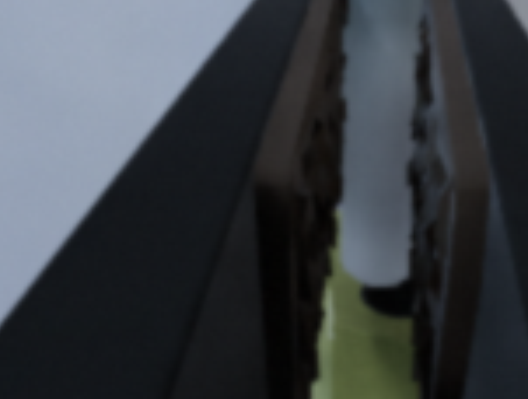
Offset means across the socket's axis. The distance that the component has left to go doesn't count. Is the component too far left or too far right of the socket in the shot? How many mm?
Left, 3.3 mm
